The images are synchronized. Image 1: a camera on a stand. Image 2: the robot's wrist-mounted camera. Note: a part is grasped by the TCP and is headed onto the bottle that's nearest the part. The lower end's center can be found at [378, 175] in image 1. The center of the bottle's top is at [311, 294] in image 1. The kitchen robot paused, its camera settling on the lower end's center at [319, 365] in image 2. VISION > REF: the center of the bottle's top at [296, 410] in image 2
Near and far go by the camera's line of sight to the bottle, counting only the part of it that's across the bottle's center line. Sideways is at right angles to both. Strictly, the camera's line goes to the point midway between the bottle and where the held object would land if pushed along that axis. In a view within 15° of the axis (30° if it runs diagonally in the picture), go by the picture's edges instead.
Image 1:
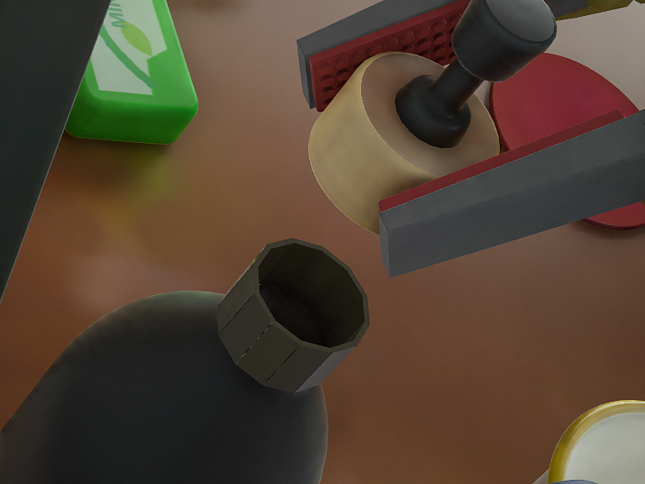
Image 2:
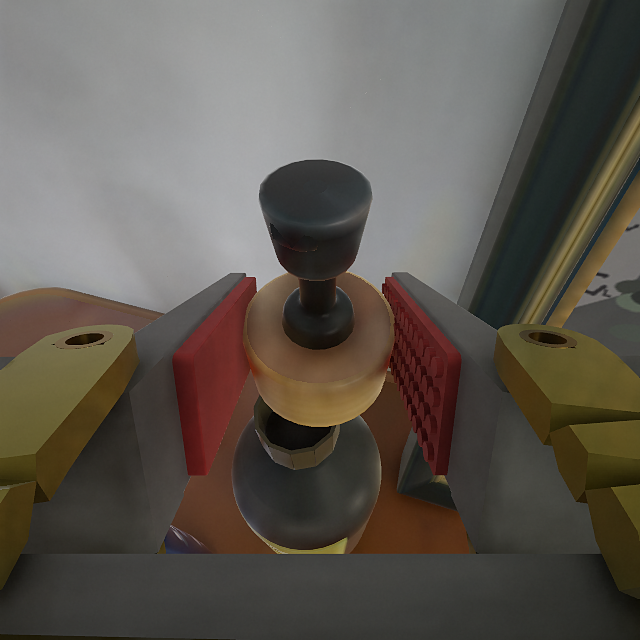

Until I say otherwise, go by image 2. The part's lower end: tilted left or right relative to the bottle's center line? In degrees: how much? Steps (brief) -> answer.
Lower end at [319, 365]
50 mm back along its center line: [316, 225]
If it were straight, that would be at [312, 226]
The difference has a component of 3.9 px right
At about 5.51 px/mm, that's 3.9 / 5.51 = 0.7 mm
Its top leans asin(0.7 / 50) = 1° that way, so its lower end points left
=> Left, 1 deg
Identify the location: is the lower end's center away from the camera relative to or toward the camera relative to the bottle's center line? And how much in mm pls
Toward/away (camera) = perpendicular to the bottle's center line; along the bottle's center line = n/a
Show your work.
Image 2: lower end at [319, 365], bottle at [296, 410]
Image 1: lower end at [378, 175], bottle at [311, 294]
Let g be the gap along the axis, d the offset away from image 2's camera, and s the offset to the right in image 2
s ≈ 9.1 mm
In image 2 it looks 10.9 mm out along the axis: 0.41 g + 0.91 d - 0.07 s = 10.9
In image 1 it looks 29.9 mm out along the axis: 0.72 g - 0.62 d + 0.3 s = 29.9
Solving: g = 35.1 mm, d = -3.1 mm
=> Toward, 3.1 mm
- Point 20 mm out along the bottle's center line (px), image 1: [354, 247]
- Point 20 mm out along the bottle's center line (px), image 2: [291, 385]
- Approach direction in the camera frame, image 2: [0.03, 0.60, 0.80]
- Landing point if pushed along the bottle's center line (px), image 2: [322, 414]
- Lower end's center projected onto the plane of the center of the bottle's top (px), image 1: [303, 260]
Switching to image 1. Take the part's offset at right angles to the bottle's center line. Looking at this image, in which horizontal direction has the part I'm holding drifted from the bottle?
To the left.
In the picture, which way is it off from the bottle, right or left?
left
